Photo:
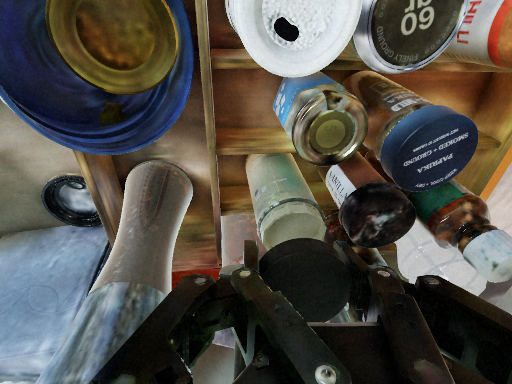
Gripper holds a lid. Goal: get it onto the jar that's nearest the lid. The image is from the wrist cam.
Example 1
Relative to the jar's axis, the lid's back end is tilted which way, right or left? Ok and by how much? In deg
0°

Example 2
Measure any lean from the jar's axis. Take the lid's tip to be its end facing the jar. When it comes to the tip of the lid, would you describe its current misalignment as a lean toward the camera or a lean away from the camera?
Away

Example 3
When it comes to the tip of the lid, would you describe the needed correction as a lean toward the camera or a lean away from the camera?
Toward

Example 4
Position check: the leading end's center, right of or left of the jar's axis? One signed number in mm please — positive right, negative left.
-5.1

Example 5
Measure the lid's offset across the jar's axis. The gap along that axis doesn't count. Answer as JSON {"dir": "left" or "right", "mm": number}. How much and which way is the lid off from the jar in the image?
{"dir": "left", "mm": 5.1}

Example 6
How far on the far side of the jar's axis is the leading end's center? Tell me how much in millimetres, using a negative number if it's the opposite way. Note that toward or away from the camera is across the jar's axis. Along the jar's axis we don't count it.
-8.5

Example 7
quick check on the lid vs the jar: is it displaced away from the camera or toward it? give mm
toward the camera, 8.5 mm

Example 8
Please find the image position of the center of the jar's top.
(294, 236)

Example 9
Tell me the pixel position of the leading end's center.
(299, 277)

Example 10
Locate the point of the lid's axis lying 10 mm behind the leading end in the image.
(303, 290)

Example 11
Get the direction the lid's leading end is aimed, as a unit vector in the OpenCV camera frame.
[-0.06, -0.37, 0.93]

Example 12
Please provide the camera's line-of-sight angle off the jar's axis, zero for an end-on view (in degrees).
47°

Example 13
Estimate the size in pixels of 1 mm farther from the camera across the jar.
1.0

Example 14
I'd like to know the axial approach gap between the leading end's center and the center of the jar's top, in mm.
37.9 mm

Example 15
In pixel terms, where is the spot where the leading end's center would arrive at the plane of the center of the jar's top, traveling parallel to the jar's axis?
(284, 229)
